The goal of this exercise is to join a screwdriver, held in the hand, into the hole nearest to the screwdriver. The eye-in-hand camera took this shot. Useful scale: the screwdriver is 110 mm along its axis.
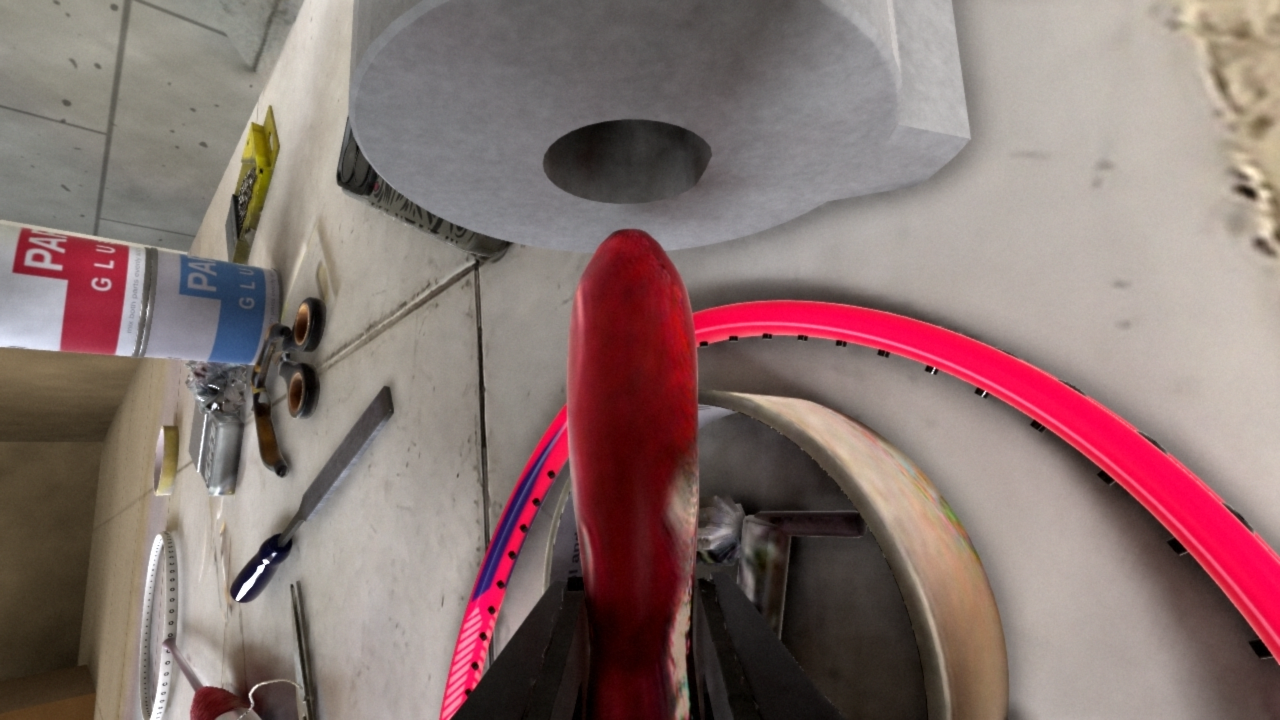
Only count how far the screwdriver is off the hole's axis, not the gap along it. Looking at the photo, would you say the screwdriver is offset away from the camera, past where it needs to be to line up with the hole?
Yes

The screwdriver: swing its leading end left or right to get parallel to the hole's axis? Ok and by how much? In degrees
Left, 0.3 degrees

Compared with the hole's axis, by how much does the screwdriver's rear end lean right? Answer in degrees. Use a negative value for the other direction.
-0.3

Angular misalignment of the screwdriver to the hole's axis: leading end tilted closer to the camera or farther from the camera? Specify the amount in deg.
Closer, 3.0 degrees

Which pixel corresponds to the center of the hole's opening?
x=628, y=167

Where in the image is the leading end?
x=629, y=233

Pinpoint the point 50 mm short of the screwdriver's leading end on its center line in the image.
x=637, y=554

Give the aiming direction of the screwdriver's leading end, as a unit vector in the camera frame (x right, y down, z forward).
[-0.03, -0.99, 0.12]

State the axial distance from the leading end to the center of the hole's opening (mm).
8.2 mm

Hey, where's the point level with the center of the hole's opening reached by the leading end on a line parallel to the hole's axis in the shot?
x=627, y=185
